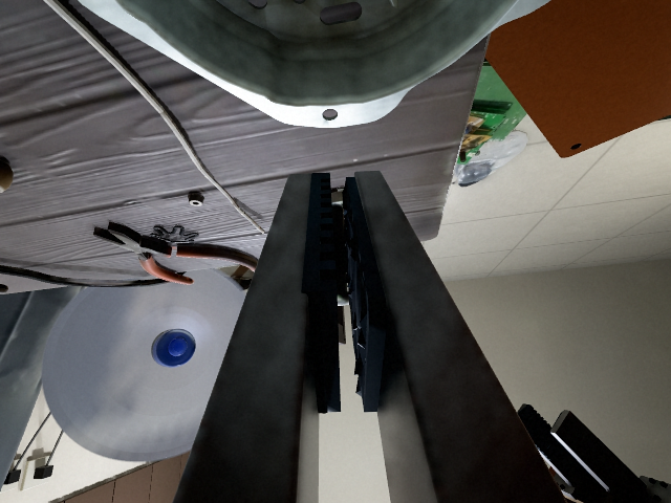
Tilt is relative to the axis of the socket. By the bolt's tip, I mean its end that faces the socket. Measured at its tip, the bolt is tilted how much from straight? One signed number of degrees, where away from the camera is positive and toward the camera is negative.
-5.1°
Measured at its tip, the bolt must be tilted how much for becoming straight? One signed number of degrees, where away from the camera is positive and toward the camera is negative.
+5.1°
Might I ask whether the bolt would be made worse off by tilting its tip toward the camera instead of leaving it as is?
Yes
